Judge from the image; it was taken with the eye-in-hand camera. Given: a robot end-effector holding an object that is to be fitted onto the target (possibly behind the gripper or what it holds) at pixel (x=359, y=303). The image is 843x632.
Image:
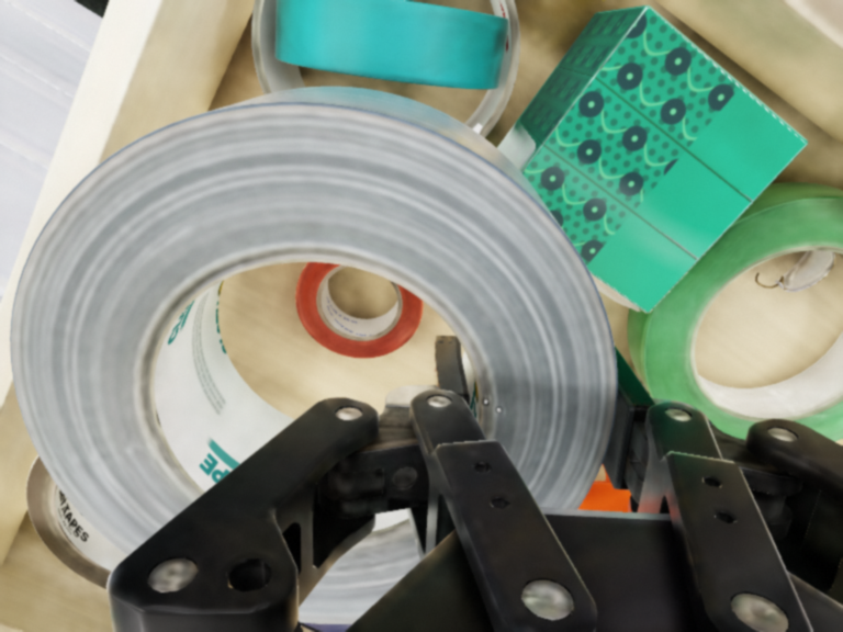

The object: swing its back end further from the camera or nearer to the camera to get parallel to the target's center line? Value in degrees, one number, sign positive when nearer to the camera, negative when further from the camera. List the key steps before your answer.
If it were straight, the object would be seen about 28° from end-on
It's seen about 26° from end-on
Its back end leans 28 - 26 = 2° nearer to the camera, so its leading end points further from the camera
Final answer: -2

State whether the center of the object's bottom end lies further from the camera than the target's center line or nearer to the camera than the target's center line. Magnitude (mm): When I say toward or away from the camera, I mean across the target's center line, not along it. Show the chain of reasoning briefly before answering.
Leading end at (343, 327), target at (359, 303)
Gap along the axis ≈ 64.6 mm
Pushed straight on, it lands at (367, 255)
Its miss has a component of 48.0 px nearer to the camera
Scale that way ≈ 2.25 px/mm
Offset = 48.0 / 2.25 = 21.3 mm
Final answer: 21.3 mm nearer
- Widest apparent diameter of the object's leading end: 465 px
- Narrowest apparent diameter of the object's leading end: 414 px
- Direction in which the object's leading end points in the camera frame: [0.02, -0.41, 0.91]
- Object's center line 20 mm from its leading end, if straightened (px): (332, 359)
